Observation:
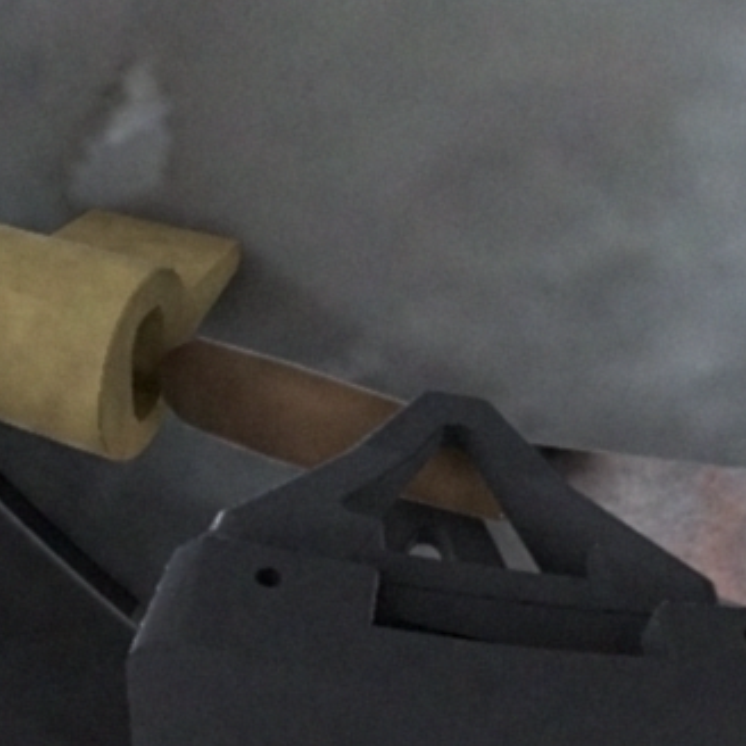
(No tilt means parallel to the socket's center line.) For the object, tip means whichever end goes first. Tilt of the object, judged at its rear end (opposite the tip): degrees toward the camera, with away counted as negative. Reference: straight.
6°

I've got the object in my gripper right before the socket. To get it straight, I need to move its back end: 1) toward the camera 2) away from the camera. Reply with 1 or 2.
2

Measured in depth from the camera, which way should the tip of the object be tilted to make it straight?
Toward the camera

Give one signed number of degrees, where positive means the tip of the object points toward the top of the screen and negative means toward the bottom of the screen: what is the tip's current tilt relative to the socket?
4

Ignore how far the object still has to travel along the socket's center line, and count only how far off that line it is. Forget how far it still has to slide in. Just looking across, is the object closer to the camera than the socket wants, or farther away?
farther away

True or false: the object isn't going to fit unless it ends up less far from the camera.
True

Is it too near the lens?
No
